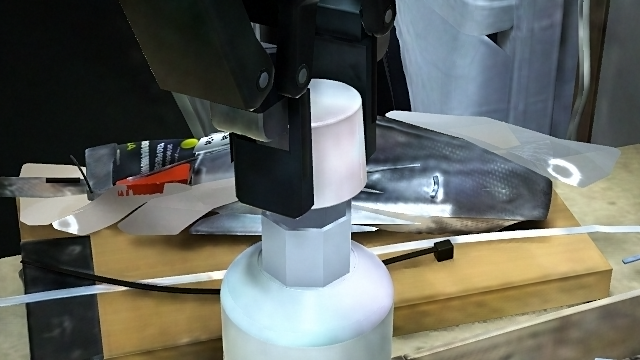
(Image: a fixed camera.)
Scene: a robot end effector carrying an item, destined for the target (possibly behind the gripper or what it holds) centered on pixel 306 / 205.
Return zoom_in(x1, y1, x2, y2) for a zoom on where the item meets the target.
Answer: zoom_in(210, 80, 400, 270)
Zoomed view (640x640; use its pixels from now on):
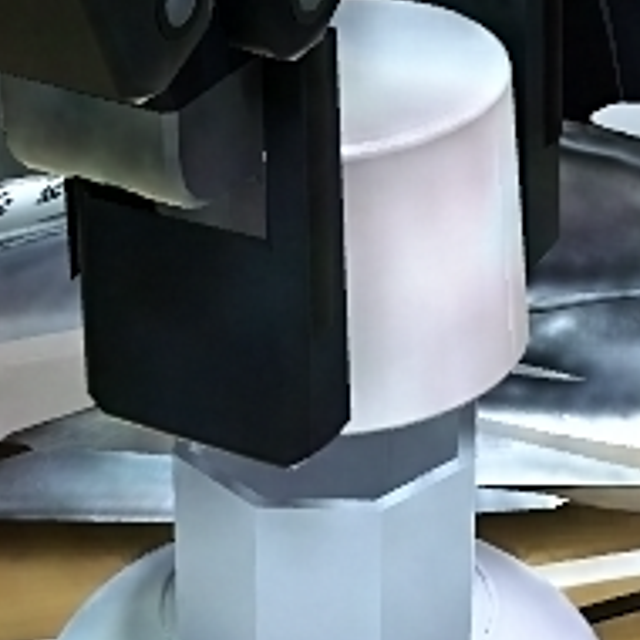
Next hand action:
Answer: Tilt the item's tail end 4 degrees right and 6 degrees toward the camera, pivoting on its lower end. Move the item 0.0049 m toward the camera. Then push it straight on.
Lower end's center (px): [338, 346]
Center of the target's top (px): [326, 422]
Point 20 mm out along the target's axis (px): [325, 220]
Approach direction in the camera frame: [0.00, 0.83, 0.55]
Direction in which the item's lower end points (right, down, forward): [0.08, 0.89, 0.46]
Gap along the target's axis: 0.0044 m
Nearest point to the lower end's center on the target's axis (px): [325, 378]
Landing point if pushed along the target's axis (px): [338, 389]
